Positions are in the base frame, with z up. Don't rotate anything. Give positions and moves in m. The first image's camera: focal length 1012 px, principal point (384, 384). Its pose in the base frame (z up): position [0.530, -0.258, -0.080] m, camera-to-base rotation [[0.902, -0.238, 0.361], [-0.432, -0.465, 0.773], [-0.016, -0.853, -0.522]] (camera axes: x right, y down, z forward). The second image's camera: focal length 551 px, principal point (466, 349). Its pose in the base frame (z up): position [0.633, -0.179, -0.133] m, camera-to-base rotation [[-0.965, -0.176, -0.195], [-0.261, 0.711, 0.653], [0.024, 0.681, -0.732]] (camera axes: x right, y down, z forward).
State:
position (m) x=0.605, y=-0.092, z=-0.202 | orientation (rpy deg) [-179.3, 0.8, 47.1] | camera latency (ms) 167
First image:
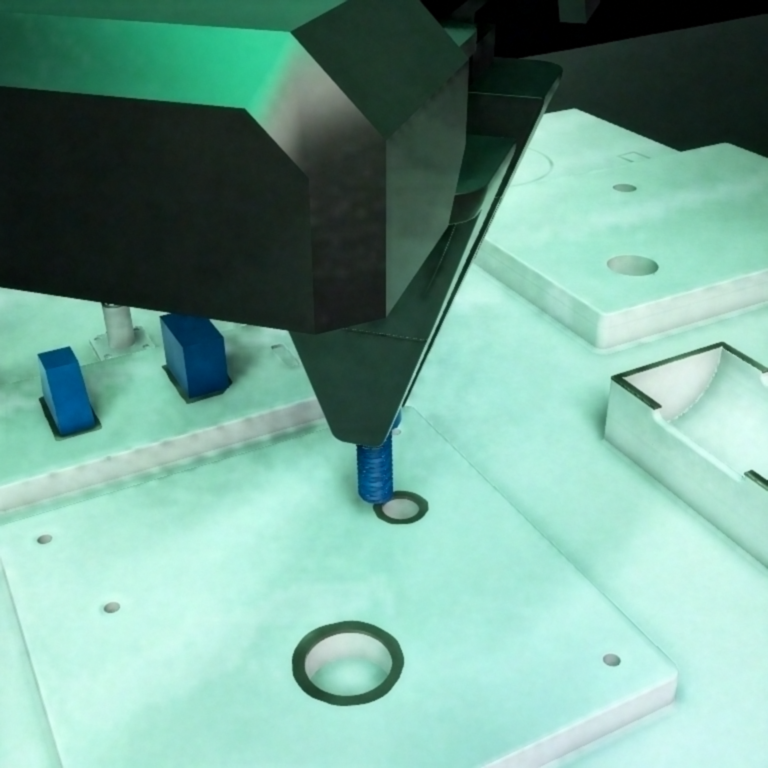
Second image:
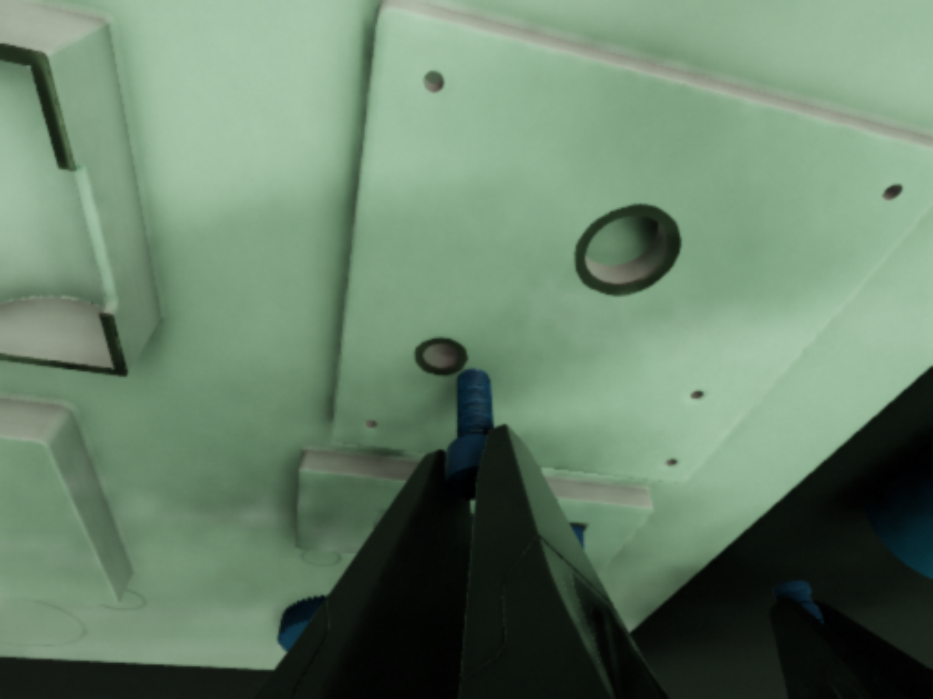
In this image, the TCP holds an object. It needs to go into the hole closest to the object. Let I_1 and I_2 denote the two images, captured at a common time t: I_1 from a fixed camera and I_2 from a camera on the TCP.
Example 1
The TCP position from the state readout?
x=0.605, y=-0.092, z=-0.202
